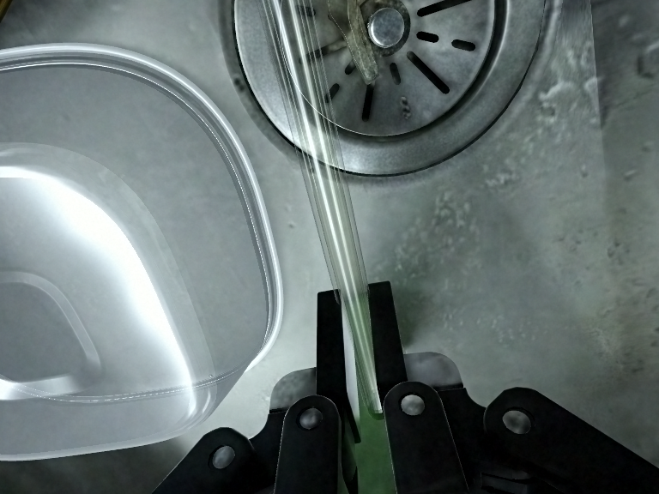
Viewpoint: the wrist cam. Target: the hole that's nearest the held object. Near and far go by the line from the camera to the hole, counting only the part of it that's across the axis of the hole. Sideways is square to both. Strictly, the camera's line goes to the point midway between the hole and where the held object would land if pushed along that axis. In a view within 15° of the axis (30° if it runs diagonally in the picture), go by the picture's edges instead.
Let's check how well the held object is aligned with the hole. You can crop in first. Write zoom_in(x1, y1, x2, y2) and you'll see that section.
zoom_in(300, 330, 410, 440)
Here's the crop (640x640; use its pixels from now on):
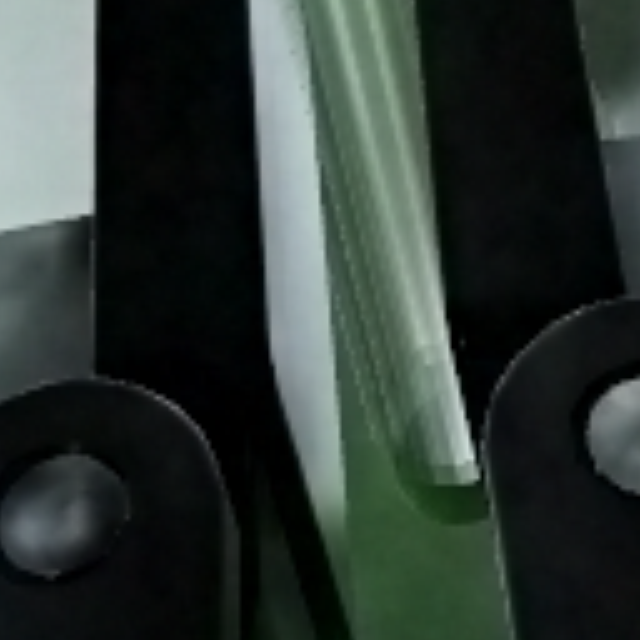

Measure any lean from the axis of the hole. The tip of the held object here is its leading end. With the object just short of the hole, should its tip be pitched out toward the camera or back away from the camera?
Out toward the camera

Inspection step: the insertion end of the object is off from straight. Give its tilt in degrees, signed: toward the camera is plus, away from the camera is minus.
-11°

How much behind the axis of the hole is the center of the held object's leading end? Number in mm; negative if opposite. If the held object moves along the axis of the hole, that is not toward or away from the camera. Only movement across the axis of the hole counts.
1

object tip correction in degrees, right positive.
11

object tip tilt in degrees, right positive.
-11
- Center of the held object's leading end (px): [449, 413]
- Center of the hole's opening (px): [473, 447]
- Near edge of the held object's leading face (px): [486, 478]
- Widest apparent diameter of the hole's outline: 173 px
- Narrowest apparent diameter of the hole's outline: 134 px
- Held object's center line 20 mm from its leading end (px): [401, 207]
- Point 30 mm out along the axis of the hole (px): [265, 118]
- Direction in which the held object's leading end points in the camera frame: [0.20, 0.79, 0.58]
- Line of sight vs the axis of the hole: 42°
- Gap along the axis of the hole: 3 mm
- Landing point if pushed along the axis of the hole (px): [467, 442]
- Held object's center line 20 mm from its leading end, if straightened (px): [313, 197]
